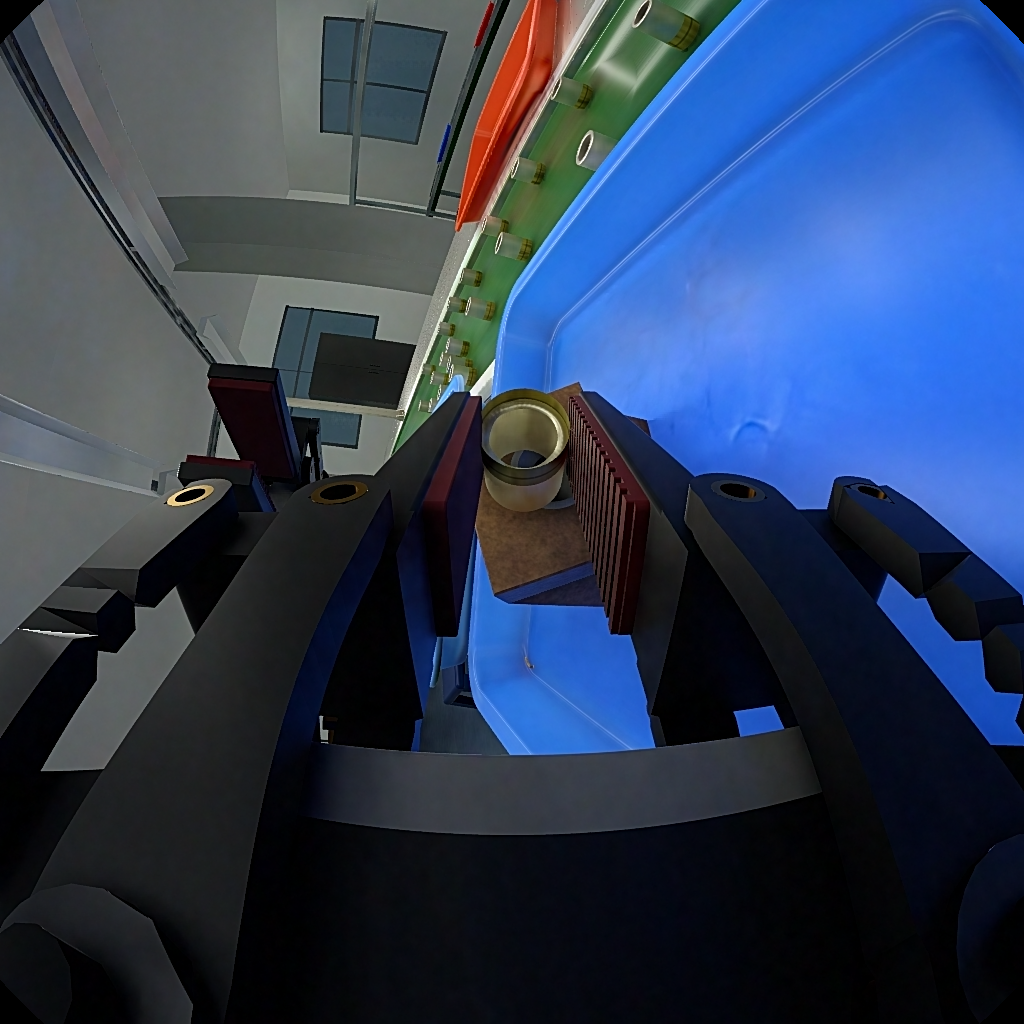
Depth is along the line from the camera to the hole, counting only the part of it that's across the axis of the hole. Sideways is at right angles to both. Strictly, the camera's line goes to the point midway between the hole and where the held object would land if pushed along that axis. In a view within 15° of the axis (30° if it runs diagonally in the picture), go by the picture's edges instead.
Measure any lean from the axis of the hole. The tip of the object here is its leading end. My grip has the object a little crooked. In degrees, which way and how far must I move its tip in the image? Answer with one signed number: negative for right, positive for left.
-12°

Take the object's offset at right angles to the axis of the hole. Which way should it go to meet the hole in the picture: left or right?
Right

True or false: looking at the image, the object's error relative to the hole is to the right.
False

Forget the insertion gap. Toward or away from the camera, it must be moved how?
Away from the camera

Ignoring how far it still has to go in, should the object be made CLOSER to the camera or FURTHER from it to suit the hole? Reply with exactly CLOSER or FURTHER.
FURTHER

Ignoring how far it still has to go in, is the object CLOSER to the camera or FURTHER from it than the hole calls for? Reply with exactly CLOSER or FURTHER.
CLOSER
